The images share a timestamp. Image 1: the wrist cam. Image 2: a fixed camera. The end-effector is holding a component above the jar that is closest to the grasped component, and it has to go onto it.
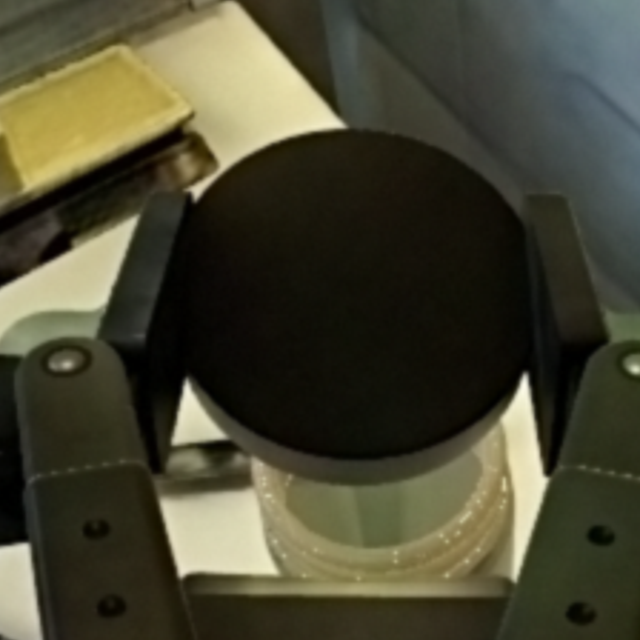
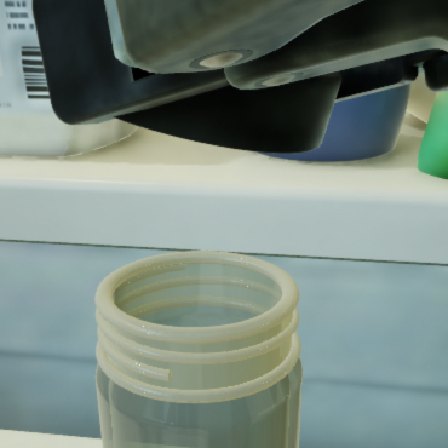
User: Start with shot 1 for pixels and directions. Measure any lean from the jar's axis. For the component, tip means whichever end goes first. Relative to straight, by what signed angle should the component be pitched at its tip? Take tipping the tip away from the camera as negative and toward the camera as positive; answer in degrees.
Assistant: +14°
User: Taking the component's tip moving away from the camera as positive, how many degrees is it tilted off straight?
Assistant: 14°
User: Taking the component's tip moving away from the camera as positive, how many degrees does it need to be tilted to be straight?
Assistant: -14°
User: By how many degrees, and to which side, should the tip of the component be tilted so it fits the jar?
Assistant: 5° to the right
